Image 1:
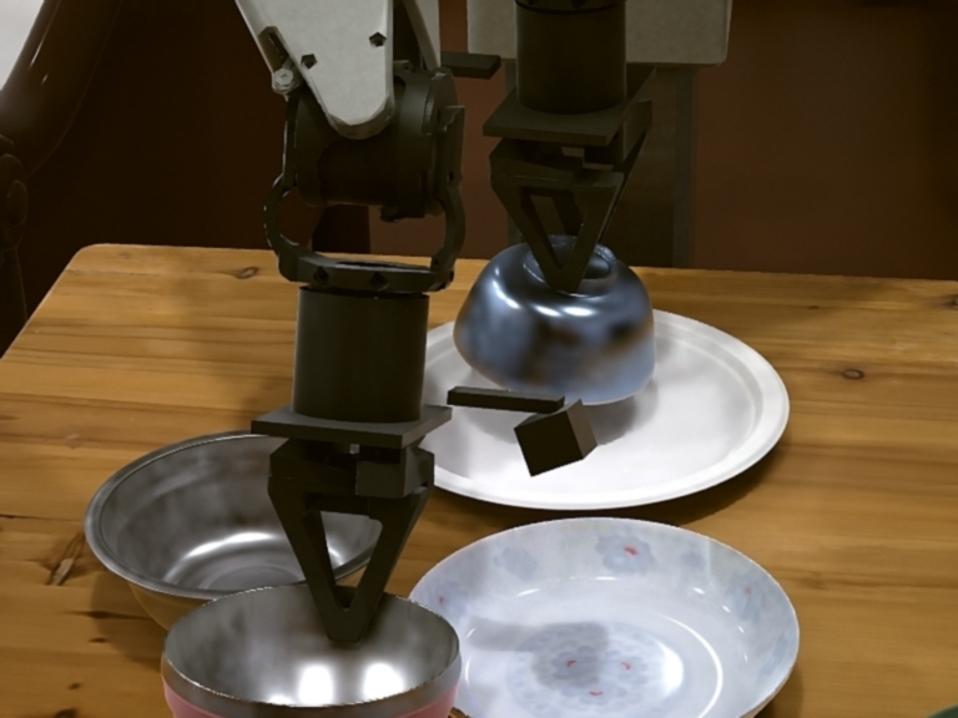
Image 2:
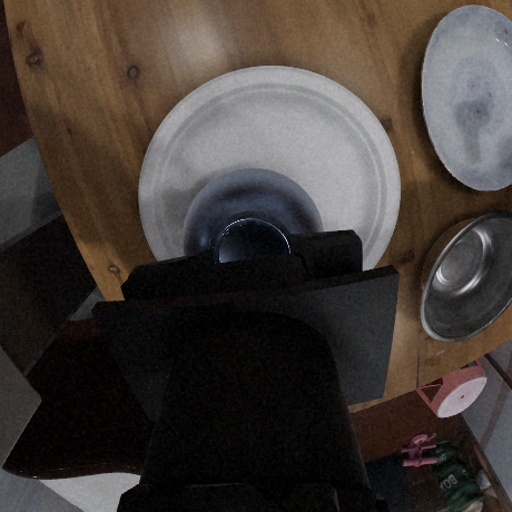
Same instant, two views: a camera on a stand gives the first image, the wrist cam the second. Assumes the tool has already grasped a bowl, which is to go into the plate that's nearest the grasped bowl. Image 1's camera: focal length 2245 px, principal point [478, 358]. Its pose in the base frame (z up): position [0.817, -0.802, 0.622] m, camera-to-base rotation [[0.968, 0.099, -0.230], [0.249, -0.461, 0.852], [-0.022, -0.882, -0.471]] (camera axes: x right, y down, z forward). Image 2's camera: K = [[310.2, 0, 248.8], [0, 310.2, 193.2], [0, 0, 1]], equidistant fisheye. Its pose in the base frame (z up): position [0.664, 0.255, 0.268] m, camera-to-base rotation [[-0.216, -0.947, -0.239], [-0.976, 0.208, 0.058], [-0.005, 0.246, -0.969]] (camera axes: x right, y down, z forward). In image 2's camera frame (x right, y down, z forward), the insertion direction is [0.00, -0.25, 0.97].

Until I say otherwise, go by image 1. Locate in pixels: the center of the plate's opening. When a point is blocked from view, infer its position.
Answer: [575, 397]

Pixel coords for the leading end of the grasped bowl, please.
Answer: [553, 349]

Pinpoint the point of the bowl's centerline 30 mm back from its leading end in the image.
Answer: [563, 303]

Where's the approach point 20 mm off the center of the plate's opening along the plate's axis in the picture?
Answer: [574, 365]

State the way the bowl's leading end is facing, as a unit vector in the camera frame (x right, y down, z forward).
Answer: [-0.17, 0.84, 0.52]

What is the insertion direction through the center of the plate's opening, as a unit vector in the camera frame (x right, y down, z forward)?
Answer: [0.02, 0.88, 0.47]

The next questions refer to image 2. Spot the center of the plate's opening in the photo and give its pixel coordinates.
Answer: [273, 207]

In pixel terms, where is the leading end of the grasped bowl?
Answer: [253, 238]

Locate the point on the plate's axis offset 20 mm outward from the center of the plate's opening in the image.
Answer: [275, 215]

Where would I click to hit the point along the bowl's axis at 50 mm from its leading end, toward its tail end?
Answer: [251, 253]

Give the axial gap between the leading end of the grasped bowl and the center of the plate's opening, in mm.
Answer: 17 mm

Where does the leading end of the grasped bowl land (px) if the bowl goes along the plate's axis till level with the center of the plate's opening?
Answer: [253, 231]

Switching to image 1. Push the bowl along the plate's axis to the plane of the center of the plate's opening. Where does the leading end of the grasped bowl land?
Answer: [553, 375]

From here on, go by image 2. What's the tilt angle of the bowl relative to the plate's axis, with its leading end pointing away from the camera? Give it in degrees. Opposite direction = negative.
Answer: 12

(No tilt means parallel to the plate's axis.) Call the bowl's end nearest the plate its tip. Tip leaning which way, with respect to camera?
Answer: Away from the camera.

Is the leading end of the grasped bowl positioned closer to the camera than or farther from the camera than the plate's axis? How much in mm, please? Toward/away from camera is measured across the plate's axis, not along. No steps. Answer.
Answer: Farther, 19 mm

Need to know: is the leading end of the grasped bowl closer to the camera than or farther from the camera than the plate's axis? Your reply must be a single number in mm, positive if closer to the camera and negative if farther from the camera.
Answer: -19

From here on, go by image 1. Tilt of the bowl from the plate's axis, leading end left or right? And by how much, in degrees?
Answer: Left, 11°
